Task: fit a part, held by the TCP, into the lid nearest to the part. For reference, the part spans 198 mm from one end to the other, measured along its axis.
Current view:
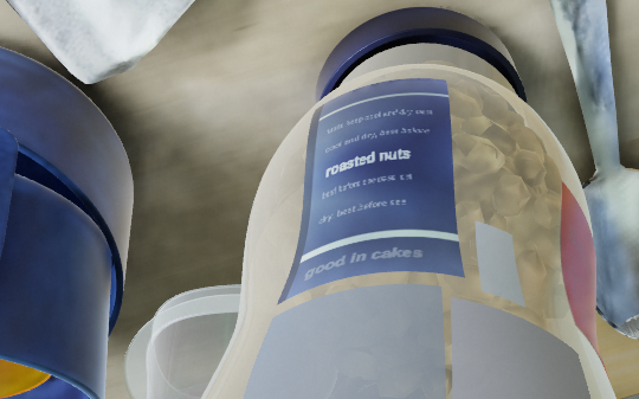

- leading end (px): (426, 136)
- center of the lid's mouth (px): (423, 124)
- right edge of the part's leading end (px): (526, 119)
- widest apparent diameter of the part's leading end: 202 px
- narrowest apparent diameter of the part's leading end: 178 px
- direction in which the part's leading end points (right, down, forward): [-0.01, -0.45, 0.90]
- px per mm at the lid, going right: 3.2
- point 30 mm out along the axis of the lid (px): (436, 182)
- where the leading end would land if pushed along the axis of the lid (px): (423, 124)
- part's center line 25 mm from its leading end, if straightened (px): (437, 185)
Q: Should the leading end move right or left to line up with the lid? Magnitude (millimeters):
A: 0.0 mm
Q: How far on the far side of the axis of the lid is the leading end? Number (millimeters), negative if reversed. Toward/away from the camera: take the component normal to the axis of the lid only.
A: -0.2
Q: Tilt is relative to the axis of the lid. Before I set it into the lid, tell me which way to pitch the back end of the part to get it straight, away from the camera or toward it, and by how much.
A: Away from the camera by 7°
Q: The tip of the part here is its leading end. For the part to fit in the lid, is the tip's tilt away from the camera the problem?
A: Yes
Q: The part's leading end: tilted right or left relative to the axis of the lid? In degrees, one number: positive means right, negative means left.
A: 6
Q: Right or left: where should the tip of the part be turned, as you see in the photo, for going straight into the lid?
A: left
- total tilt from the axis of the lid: 9°
